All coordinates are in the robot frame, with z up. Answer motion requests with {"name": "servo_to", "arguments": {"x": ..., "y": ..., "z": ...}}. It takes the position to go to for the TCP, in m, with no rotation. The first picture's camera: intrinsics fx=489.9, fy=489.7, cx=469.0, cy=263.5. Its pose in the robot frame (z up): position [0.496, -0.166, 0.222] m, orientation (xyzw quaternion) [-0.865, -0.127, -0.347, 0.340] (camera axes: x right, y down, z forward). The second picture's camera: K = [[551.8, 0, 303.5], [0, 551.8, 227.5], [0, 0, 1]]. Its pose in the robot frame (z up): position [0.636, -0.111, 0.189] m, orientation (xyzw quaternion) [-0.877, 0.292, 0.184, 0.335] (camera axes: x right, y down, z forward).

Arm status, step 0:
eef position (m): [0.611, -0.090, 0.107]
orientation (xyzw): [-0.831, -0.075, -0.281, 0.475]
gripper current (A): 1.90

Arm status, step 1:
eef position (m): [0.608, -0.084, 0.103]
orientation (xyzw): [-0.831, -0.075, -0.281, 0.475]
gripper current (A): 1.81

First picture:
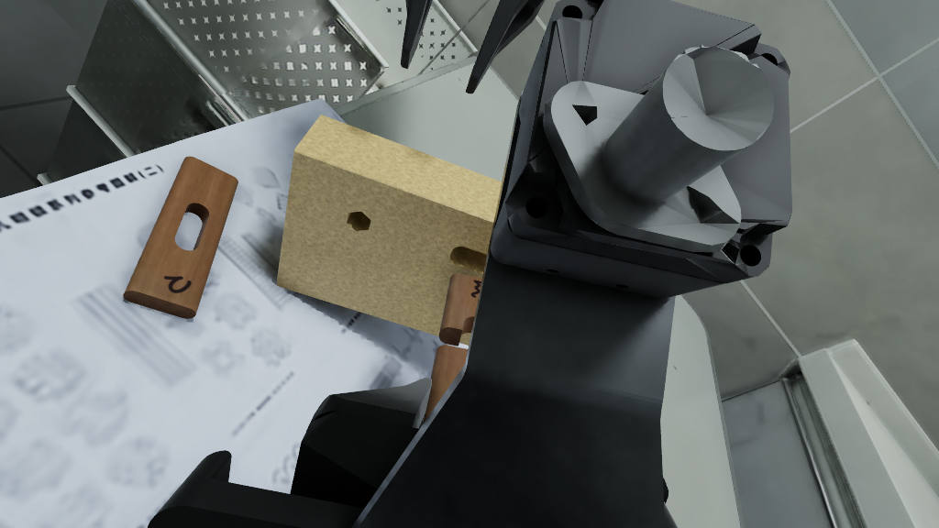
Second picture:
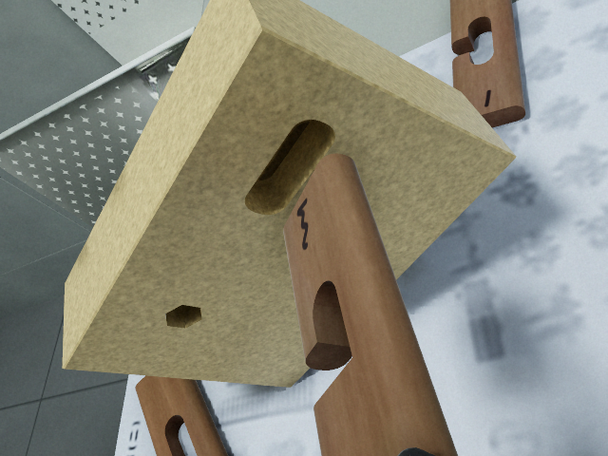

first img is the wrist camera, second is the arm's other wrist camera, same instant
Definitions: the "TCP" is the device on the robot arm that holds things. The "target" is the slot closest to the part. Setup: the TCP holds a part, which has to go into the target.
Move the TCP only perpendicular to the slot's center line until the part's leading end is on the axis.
{"name": "servo_to", "arguments": {"x": 0.605, "y": -0.084, "z": 0.106}}
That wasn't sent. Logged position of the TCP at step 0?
[0.611, -0.090, 0.107]
